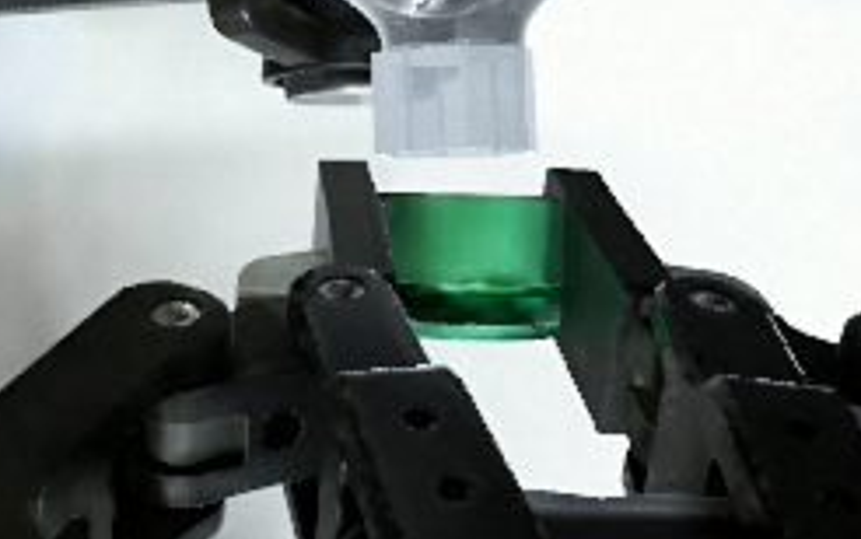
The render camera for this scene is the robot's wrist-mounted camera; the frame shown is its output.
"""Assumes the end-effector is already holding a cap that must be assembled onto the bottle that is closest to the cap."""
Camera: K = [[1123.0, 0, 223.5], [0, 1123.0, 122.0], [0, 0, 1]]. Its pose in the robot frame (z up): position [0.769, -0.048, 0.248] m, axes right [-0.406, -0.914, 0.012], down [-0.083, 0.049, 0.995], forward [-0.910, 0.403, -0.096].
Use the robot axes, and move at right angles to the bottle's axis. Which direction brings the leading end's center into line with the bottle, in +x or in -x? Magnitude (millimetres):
Unclear from this view: probably between 15.0 mm -x and 4.0 mm -x. I'd look again from closer, or from another side.
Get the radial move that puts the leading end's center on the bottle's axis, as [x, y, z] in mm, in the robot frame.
[-8.2, 1.9, 0.0]
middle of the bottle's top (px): [455, 154]
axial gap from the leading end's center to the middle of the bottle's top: 6.5 mm
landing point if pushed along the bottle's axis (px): [455, 150]
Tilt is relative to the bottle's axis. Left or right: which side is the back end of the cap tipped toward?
Left
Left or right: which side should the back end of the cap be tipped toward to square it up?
Right
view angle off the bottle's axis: 86 degrees
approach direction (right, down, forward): [-0.01, -1.00, 0.10]
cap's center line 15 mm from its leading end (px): [456, 296]
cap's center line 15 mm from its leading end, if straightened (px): [460, 296]
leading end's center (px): [457, 194]
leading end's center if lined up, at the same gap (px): [456, 196]
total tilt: 2 degrees
